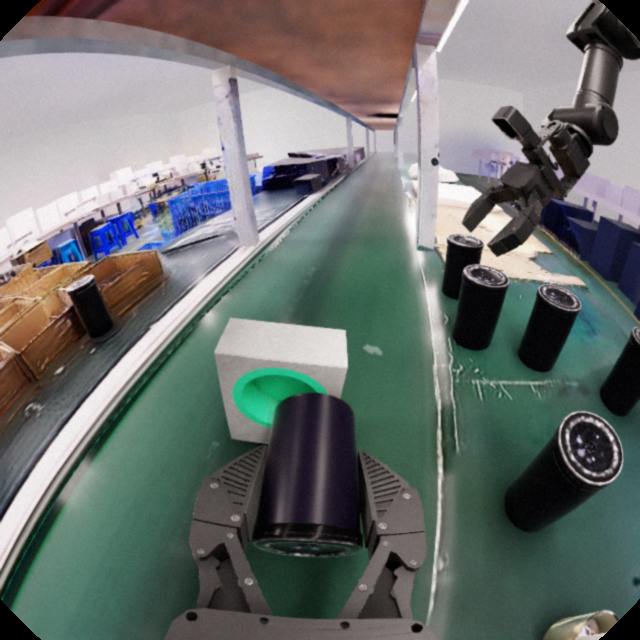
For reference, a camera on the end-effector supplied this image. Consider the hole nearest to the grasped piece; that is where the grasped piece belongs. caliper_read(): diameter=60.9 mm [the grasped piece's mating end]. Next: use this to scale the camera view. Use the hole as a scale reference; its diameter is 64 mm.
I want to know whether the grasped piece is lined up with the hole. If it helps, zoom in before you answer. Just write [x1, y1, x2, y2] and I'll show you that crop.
[160, 280, 450, 570]
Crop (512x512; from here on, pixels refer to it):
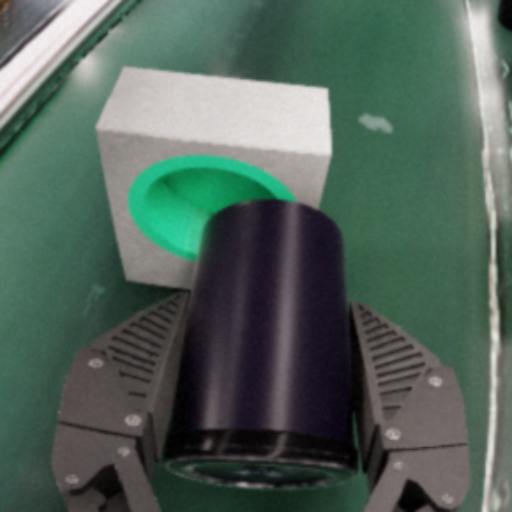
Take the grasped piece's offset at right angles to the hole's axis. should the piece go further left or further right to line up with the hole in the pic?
further left
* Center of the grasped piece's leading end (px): (272, 243)
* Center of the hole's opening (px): (213, 217)
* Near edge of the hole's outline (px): (215, 168)
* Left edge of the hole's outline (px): (142, 207)
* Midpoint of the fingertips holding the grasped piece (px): (268, 318)
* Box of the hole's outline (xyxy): [142, 167, 285, 258]
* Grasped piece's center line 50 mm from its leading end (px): (266, 350)
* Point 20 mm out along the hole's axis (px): (207, 253)
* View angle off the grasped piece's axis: 55°
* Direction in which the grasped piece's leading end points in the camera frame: [0.03, -0.58, 0.81]
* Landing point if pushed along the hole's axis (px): (273, 220)
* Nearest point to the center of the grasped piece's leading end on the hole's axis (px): (209, 240)
